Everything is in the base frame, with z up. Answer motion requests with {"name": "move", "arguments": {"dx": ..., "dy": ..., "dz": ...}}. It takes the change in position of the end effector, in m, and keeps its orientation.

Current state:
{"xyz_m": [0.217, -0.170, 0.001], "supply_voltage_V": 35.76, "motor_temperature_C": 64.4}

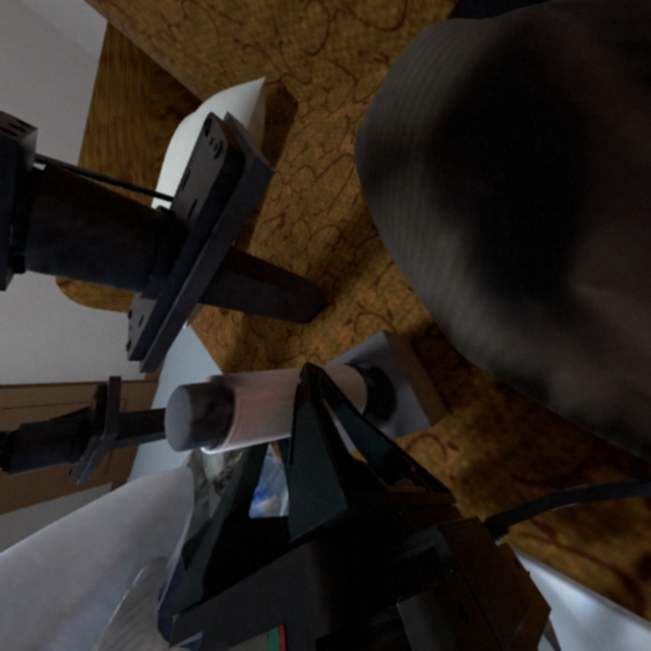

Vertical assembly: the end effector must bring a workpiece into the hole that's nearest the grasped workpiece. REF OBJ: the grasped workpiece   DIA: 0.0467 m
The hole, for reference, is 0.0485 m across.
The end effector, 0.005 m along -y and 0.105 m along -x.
{"name": "move", "arguments": {"dx": -0.105, "dy": -0.005, "dz": 0.000}}
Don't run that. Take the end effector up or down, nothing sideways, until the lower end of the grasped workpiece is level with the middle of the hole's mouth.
{"name": "move", "arguments": {"dx": 0.000, "dy": 0.000, "dz": -0.002}}
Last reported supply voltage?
35.76 V
